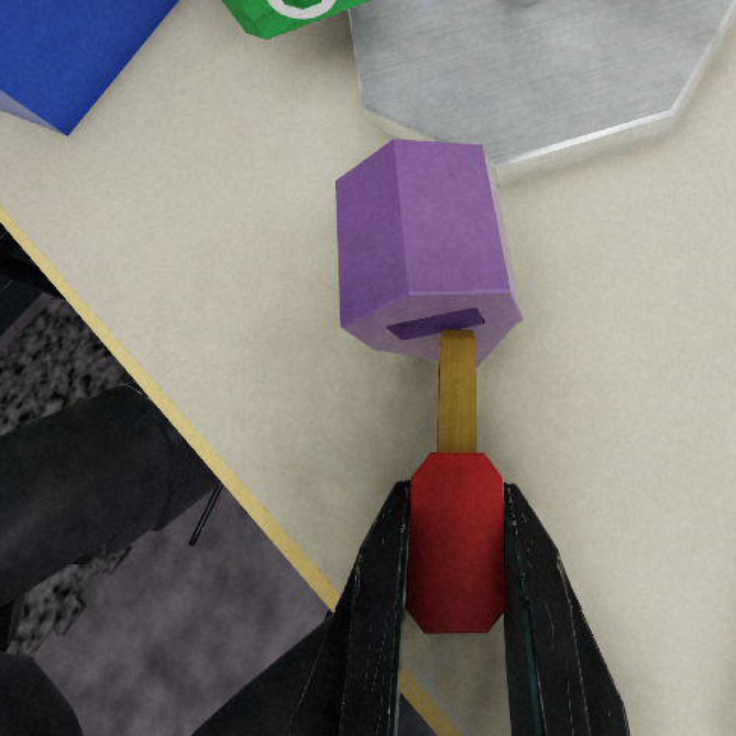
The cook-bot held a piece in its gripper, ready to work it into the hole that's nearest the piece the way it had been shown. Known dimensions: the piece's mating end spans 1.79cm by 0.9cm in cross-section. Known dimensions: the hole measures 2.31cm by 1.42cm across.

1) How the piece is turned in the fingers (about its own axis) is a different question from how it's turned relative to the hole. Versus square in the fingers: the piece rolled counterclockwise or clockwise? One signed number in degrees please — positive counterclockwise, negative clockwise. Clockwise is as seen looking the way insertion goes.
1
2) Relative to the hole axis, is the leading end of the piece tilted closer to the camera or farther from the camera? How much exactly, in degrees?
0°
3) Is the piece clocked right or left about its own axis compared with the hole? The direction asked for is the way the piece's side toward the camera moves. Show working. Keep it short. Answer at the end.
Across its leading end, its midline runs from (440, 329) to (474, 330)
Matched to the hole, that would run from (441, 331) to (474, 329)
So it's rolled about 16° right
Answer: Right
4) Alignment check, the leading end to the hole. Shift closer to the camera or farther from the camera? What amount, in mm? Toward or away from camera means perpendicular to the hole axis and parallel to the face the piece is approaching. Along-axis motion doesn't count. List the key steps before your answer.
Leading end at (457, 330), hole at (437, 324)
Gap along the axis ≈ 2.2 mm
Pushed straight in, it lands at (456, 321)
Its miss has a component of 0.1 px closer to the camera
Scale that way ≈ 1.23 px/mm
Offset = 0.1 / 1.23 = 0.1 mm
Answer: 0.1 mm farther
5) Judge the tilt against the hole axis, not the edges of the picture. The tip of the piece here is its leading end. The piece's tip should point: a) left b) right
a
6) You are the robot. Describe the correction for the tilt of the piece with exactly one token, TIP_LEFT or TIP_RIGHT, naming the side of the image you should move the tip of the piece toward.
TIP_LEFT
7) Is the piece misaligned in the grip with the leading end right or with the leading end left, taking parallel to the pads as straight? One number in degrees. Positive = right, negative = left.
0
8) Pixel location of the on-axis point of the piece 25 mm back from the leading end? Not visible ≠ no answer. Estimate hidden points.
(456, 437)
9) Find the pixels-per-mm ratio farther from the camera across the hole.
1.2
